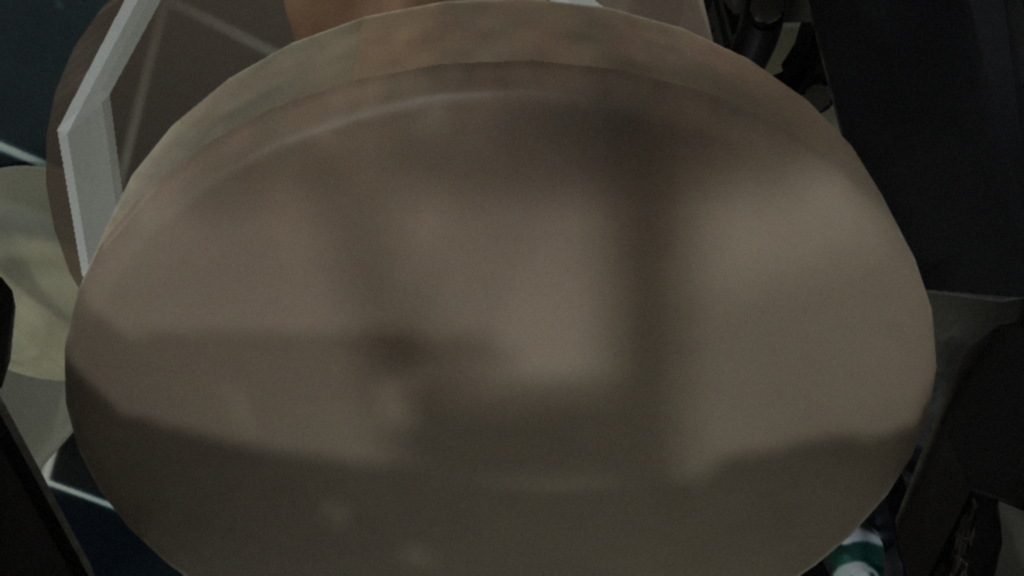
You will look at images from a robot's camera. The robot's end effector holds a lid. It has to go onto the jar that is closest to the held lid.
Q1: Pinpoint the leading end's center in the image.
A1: (502, 359)

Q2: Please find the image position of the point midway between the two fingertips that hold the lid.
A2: (498, 326)

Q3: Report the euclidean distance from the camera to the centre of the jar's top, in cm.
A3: 14.3 cm

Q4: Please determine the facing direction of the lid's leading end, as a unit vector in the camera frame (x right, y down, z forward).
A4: [-0.03, -0.65, 0.76]

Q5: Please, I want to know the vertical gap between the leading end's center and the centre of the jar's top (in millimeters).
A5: 16 mm

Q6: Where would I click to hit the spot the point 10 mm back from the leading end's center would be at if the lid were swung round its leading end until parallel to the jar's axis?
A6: (495, 407)

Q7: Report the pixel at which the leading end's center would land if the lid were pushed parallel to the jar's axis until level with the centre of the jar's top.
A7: (512, 292)

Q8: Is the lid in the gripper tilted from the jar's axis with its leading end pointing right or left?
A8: left

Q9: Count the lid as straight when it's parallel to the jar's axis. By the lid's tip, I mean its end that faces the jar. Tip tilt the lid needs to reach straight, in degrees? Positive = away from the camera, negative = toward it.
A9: +4°

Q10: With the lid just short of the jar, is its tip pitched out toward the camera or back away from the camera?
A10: Out toward the camera

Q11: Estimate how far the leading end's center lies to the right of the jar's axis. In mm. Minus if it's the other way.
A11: 20

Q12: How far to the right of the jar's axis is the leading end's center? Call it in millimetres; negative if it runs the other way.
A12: 20

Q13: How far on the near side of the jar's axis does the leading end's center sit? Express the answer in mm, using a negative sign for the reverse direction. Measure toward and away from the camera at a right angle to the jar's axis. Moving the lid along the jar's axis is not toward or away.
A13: -1

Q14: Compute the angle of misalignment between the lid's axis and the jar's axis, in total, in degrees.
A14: 9°
